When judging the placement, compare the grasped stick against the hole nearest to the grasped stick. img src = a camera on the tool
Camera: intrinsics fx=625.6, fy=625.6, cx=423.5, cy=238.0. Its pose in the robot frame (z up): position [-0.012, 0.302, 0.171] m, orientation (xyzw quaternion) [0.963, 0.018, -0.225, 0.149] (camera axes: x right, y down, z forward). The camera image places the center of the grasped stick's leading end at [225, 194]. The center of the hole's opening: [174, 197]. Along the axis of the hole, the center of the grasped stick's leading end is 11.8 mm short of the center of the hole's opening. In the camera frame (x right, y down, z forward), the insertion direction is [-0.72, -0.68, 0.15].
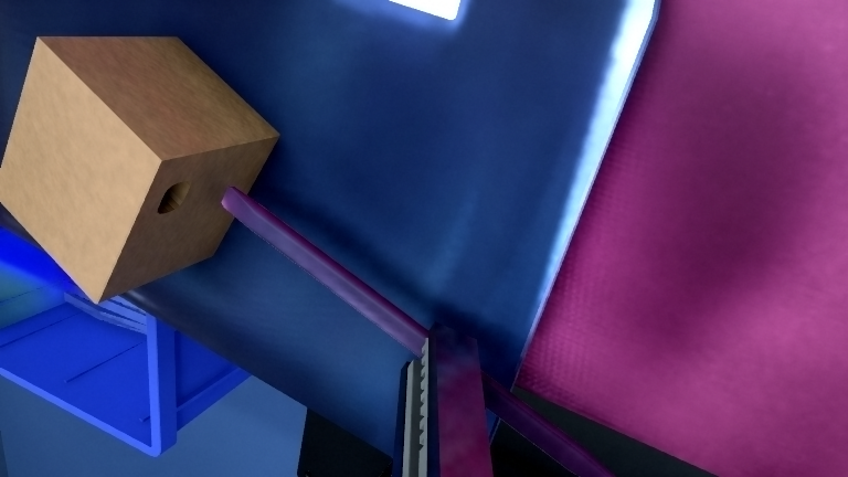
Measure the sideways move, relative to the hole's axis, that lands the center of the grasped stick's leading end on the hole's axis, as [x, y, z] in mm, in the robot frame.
[-7.0, -8.8, 3.3]
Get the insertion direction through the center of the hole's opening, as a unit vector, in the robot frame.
[-0.78, 0.62, 0.00]
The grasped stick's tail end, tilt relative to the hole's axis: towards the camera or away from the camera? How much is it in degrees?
away, 1°
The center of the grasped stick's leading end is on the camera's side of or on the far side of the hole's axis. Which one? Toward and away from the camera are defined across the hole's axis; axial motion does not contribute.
camera's side
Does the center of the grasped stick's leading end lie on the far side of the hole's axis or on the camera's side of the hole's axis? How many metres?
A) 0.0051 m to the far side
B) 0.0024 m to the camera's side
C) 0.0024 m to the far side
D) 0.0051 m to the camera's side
D
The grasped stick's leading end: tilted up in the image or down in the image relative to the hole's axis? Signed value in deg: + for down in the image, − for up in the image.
+7
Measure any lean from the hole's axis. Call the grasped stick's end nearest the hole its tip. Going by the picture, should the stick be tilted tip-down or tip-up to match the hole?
tip-up
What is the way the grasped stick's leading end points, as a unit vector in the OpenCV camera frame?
[-0.80, -0.59, 0.10]
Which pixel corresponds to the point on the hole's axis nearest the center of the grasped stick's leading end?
[202, 225]
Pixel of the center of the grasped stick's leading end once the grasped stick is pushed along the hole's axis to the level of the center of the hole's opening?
[196, 166]
